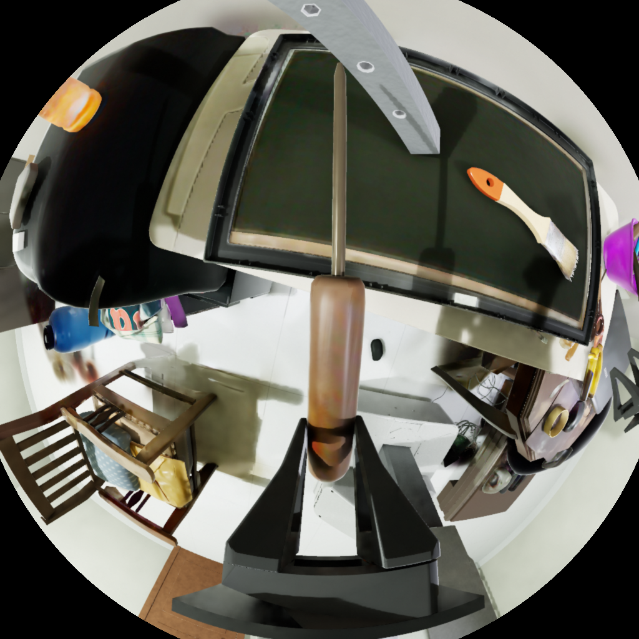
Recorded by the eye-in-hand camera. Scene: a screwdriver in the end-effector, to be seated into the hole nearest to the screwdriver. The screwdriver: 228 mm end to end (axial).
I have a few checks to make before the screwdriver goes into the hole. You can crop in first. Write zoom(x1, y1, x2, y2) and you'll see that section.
zoom(300, 10, 400, 110)
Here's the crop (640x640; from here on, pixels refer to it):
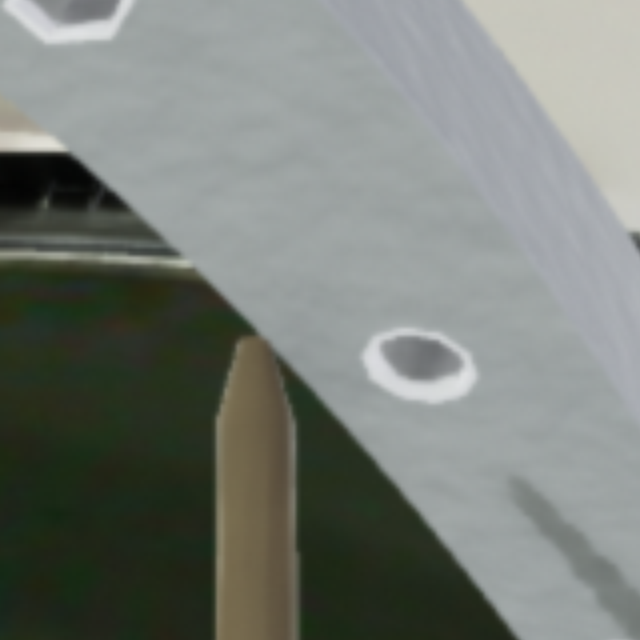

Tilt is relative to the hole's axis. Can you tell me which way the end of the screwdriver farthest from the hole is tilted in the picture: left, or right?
Right

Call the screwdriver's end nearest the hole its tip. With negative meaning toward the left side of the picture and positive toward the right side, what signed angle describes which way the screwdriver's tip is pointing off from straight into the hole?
-10°

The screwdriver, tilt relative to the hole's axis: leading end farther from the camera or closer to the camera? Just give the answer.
closer

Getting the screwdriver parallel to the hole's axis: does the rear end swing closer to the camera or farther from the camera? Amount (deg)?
closer, 7°

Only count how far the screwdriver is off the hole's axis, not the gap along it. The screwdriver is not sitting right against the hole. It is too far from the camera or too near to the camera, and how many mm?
Too near to the camera, by 8.8 mm.
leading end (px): (254,345)
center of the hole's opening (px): (419,366)
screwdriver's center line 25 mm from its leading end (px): (257,574)
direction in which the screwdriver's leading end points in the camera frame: [0.02, -0.96, -0.29]
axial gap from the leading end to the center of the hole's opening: 12.8 mm
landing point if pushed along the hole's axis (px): (278,263)
